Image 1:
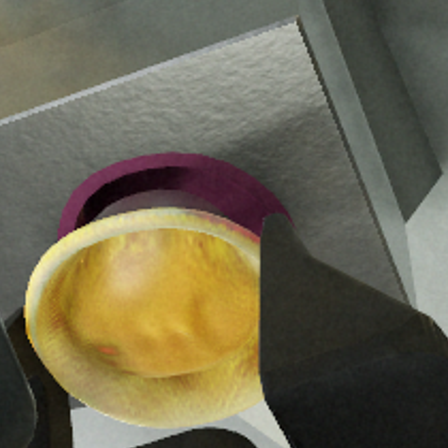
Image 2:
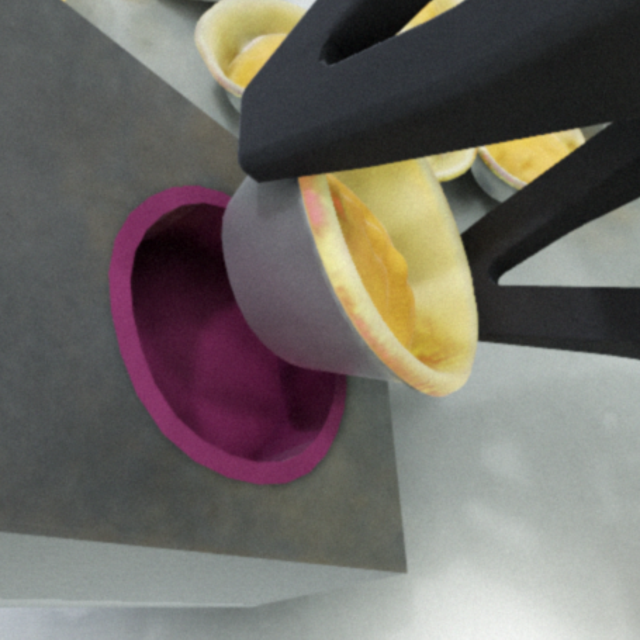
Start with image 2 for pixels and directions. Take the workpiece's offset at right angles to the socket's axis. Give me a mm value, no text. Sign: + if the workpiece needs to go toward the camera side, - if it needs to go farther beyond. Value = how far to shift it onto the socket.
4.7

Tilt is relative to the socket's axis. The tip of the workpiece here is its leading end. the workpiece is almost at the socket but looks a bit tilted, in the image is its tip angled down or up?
its tip is angled up.

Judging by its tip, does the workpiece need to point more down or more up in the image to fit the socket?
down

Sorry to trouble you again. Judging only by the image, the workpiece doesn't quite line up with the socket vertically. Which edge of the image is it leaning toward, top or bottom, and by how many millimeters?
Top, 4.6 mm

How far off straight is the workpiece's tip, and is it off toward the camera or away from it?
4°, toward the camera
